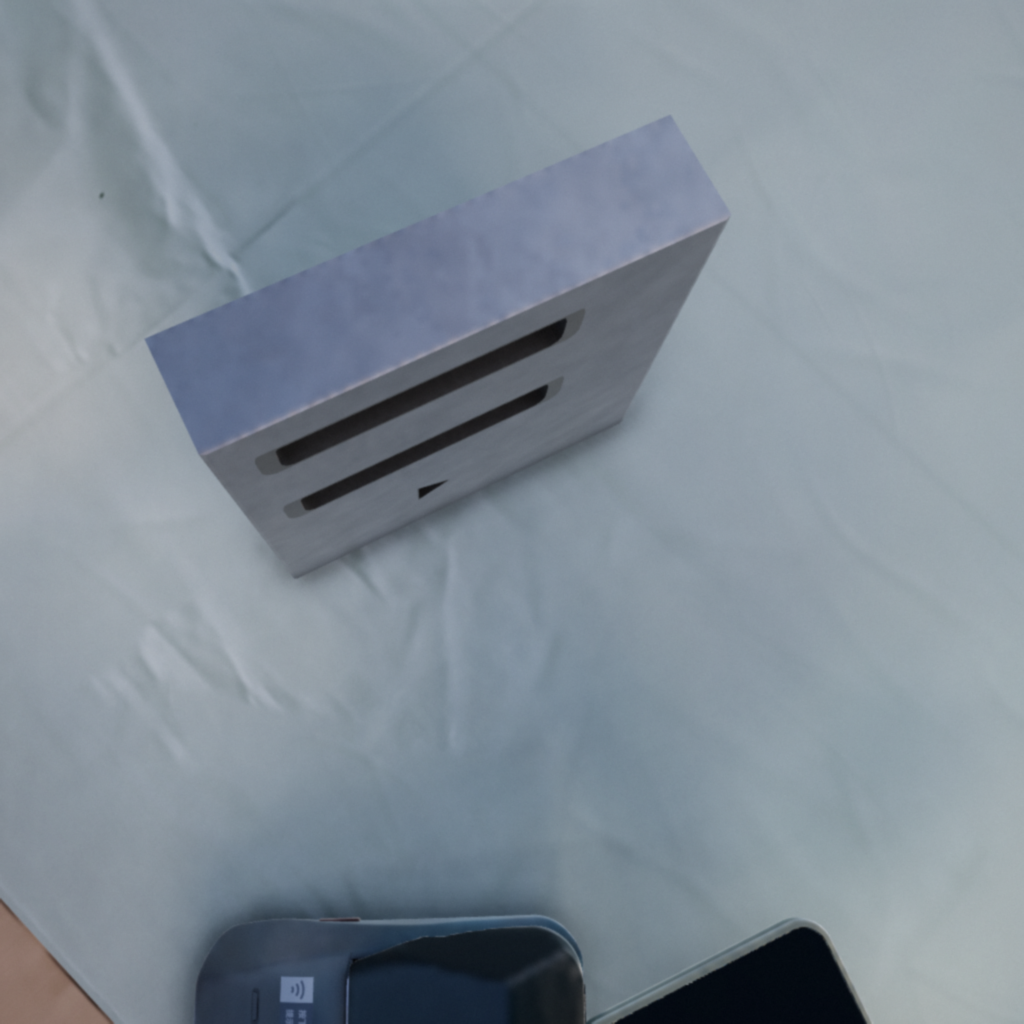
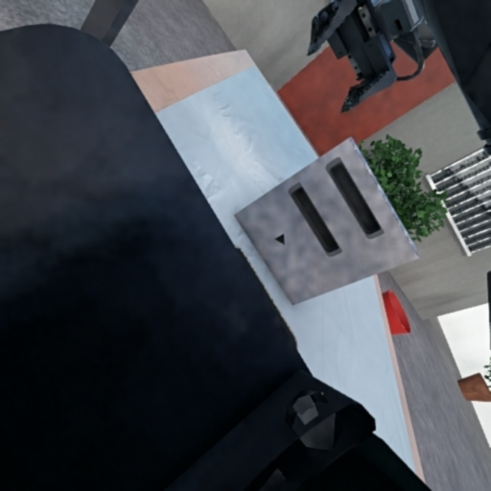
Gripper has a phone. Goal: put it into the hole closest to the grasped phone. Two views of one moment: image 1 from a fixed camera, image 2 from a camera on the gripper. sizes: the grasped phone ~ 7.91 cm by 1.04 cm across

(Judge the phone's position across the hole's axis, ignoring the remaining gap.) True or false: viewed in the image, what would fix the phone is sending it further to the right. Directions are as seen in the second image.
True

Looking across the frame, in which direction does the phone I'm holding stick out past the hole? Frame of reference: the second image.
To the left.

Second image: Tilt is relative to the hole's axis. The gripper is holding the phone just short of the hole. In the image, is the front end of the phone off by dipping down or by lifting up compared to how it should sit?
down
